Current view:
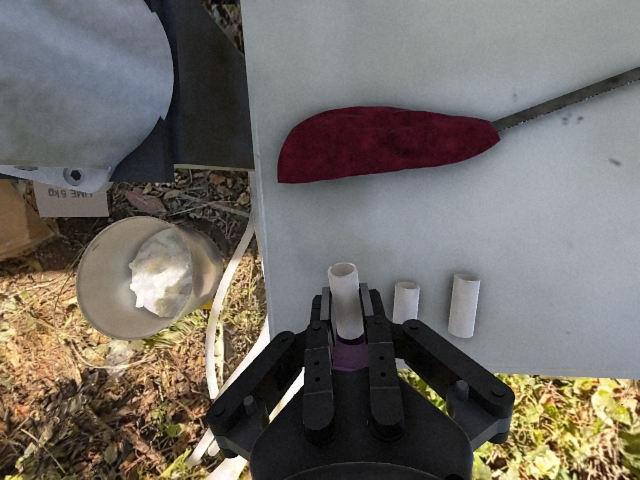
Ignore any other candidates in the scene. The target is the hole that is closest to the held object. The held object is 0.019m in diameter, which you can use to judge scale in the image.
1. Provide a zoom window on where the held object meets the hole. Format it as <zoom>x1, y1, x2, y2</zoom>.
<zoom>320, 220, 470, 370</zoom>
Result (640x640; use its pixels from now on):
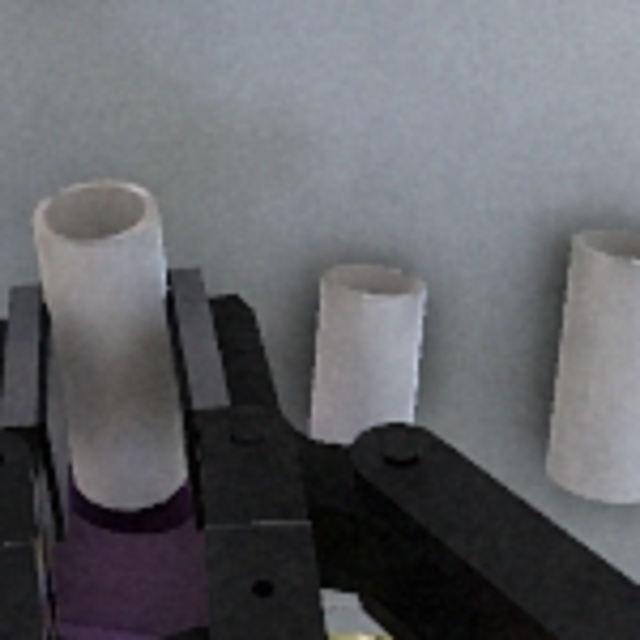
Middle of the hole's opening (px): x=130, y=499
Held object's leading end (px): x=130, y=468
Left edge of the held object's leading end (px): x=73, y=470
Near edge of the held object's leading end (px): x=130, y=509
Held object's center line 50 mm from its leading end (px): x=94, y=211
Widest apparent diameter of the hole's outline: 132 px
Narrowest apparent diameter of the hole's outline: 67 px
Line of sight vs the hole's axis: 61°
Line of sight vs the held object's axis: 49°
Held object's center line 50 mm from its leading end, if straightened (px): x=146, y=181
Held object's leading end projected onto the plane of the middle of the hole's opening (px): x=128, y=503
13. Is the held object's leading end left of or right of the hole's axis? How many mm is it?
0 mm
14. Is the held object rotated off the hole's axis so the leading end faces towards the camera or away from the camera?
Away
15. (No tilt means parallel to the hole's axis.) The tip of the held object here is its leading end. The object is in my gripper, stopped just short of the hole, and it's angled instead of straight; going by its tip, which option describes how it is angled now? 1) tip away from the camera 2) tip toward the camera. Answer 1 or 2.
1
